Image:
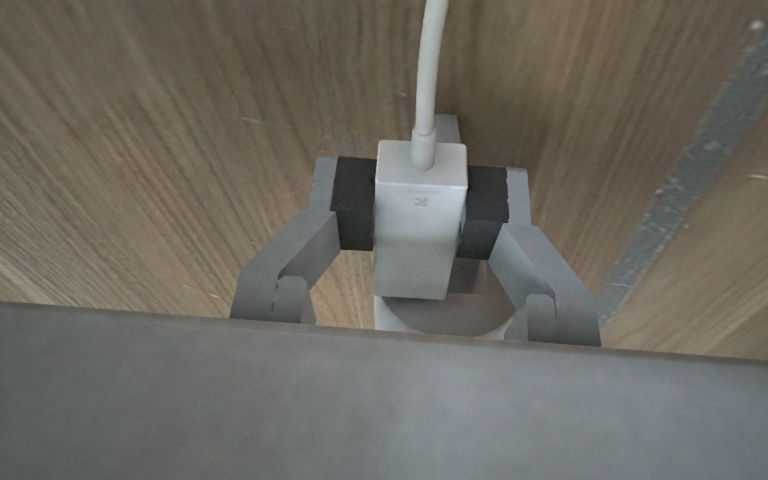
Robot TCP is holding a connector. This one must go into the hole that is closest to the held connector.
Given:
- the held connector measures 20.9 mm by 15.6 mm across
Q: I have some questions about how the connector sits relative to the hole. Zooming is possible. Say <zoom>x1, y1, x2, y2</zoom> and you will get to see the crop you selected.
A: <zoom>210, 40, 550, 380</zoom>
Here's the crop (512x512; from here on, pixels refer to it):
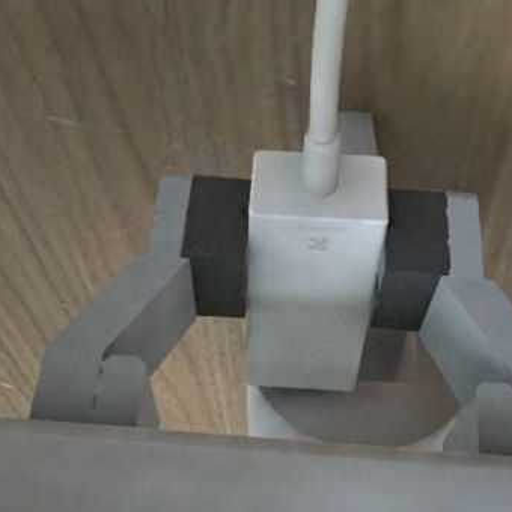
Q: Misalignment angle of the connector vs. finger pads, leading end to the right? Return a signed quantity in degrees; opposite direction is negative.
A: +1
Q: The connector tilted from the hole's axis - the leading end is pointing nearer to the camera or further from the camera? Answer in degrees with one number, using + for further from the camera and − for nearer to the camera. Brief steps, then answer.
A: If it were straight, the connector would be seen about 30° from end-on
It's seen about 32° from end-on
Its rear end leans 32 - 30 = 2° further from the camera, so its leading end points nearer to the camera
Answer: -2
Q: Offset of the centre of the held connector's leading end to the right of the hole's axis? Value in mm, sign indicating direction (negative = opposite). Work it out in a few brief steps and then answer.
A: Leading end at (301, 355), hole at (361, 343)
Gap along the axis ≈ 2.8 mm
Pushed straight in, it lands at (301, 362)
Its miss has a component of 57.3 px to the left
Scale that way ≈ 4.94 px/mm
Offset = 57.3 / 4.94 = 11.6 mm
Answer: -11.6
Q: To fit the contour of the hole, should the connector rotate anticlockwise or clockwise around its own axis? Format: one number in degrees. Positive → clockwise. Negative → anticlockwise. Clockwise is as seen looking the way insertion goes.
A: -1
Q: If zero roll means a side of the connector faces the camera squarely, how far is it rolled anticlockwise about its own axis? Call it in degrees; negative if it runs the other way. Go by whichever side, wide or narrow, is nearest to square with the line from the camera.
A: +2
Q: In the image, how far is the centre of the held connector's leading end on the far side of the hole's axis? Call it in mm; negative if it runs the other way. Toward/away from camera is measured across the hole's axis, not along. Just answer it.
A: -6.4
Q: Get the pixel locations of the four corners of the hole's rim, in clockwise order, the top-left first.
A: (306, 307), (413, 310), (419, 383), (306, 379)
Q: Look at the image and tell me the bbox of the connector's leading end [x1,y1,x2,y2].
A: [246, 320, 354, 392]
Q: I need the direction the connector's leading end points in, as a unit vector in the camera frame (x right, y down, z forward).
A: [-0.01, 0.58, 0.81]
